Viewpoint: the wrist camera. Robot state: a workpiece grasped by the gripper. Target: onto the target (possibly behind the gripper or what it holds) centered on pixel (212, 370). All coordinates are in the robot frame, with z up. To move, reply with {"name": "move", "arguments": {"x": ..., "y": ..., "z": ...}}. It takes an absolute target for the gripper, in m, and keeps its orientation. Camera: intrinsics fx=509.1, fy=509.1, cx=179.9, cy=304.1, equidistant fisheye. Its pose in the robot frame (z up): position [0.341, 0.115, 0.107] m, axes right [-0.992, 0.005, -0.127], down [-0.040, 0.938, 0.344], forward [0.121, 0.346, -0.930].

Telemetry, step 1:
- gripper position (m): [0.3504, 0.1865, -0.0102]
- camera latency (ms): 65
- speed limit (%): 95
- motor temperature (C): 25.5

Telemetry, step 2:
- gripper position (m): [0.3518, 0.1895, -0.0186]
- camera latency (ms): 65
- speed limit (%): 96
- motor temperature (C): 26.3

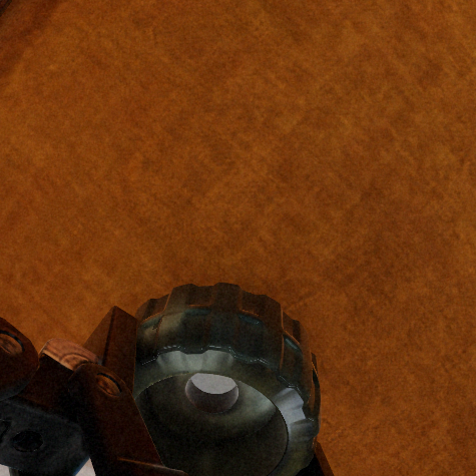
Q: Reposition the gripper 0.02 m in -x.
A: {"name": "move", "arguments": {"x": 0.3318, "y": 0.1895, "z": -0.0186}}
